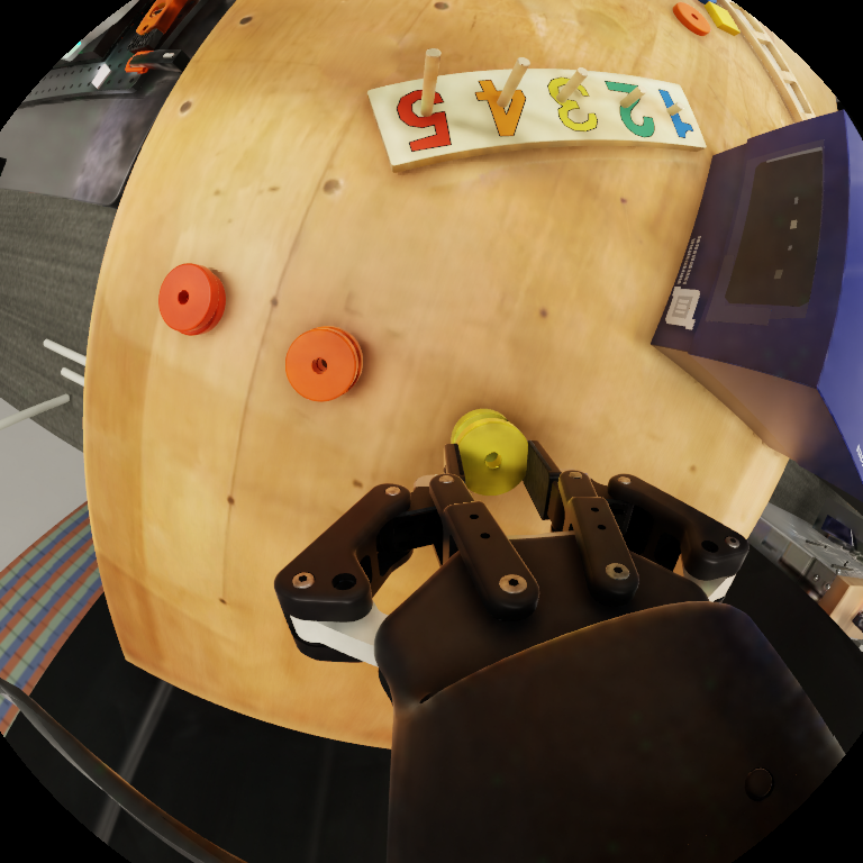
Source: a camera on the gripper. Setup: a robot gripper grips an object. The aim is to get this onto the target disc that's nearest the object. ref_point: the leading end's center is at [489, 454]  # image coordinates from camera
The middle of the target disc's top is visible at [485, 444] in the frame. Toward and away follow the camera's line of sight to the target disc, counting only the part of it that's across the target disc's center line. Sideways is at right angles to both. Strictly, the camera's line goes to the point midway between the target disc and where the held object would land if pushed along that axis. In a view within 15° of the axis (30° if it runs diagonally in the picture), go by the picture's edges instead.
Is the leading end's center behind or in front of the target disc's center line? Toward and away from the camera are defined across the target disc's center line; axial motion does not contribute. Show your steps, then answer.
Leading end at [489, 454], target disc at [485, 444]
Gap along the axis ≈ 21.7 mm
Pushed straight on, it lands at [481, 439]
Its miss has a component of 6.2 px toward the viewer
Scale that way ≈ 1.7 px/mm
Offset = 6.2 / 1.7 = 3.6 mm
Answer: in front
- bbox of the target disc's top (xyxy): [453, 412, 516, 474]
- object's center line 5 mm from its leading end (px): [491, 457]
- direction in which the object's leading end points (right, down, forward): [-0.01, -0.24, 0.97]
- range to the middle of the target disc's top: 19.7 cm
